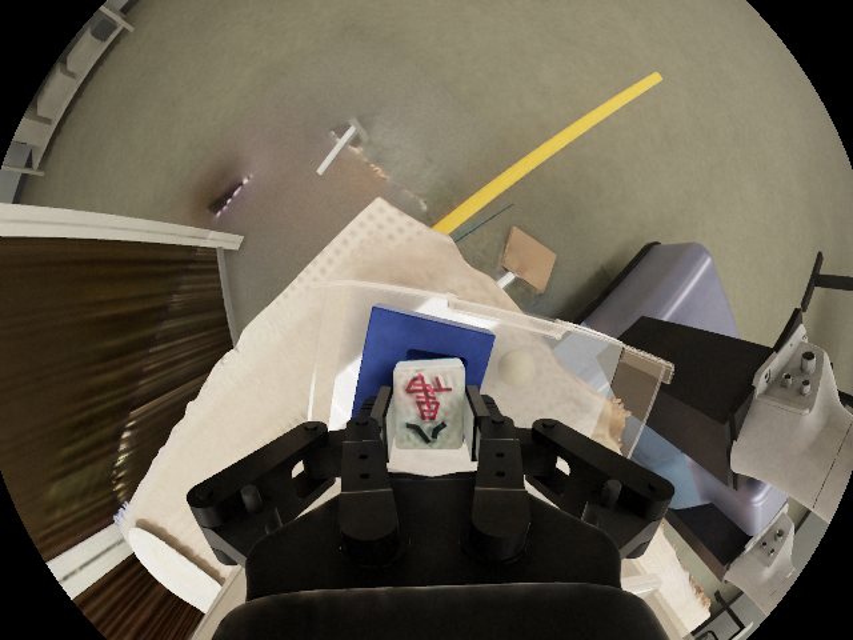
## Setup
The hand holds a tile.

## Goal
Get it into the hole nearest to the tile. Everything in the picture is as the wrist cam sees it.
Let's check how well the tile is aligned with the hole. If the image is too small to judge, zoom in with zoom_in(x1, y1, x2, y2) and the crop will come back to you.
zoom_in(340, 330, 490, 480)
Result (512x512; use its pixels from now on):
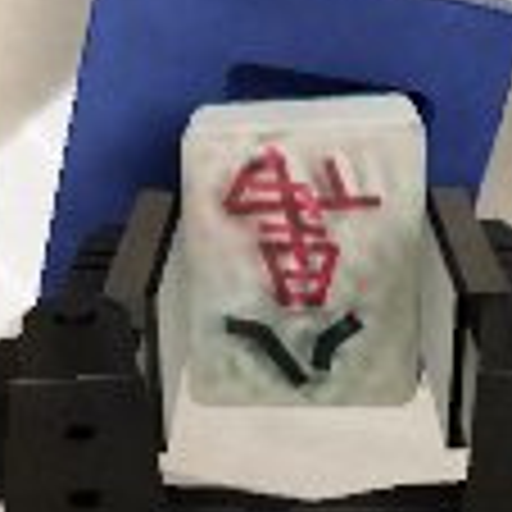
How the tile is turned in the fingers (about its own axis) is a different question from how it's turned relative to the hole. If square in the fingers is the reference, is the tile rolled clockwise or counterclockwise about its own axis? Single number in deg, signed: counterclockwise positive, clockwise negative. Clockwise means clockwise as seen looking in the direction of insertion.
0
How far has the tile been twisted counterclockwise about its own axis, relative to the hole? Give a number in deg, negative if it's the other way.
14
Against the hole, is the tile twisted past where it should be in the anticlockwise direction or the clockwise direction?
anticlockwise
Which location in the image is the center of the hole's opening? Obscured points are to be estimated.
(303, 201)
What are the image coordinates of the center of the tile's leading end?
(301, 229)
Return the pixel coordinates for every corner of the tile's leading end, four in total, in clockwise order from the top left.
(191, 91), (412, 90), (405, 354), (198, 355)
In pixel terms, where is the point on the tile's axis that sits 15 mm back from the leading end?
(303, 263)
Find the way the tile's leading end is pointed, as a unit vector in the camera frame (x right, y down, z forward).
[0.00, -0.09, 1.00]
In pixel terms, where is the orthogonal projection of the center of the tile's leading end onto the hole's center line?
(304, 229)
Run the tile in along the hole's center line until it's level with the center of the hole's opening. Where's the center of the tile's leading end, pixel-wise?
(301, 201)
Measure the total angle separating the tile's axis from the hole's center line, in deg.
3°
